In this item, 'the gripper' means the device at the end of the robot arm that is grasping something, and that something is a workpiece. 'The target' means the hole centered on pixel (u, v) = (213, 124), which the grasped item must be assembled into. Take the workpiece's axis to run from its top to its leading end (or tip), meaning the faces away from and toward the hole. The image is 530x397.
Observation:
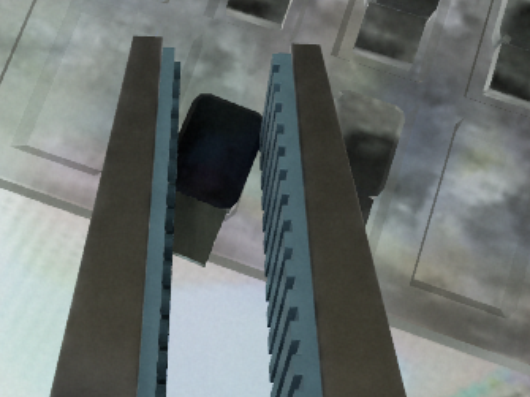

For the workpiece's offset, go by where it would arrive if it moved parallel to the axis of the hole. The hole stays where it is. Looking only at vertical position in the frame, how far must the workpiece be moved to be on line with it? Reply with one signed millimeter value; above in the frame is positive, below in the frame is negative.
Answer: +12.9 mm

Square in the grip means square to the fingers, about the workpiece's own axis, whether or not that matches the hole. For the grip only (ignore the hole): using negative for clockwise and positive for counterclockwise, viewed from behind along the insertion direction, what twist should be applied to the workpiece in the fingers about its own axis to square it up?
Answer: 20°

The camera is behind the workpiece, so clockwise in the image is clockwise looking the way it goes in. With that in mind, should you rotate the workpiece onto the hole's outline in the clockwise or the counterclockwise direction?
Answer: Rotate it in the counterclockwise direction.

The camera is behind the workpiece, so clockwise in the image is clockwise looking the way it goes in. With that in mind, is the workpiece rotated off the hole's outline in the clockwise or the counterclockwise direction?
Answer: It's rotated off in the clockwise direction.

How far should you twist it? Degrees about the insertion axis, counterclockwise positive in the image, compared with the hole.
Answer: +2

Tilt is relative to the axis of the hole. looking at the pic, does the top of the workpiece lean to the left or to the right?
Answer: right

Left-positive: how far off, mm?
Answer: 1.6 mm
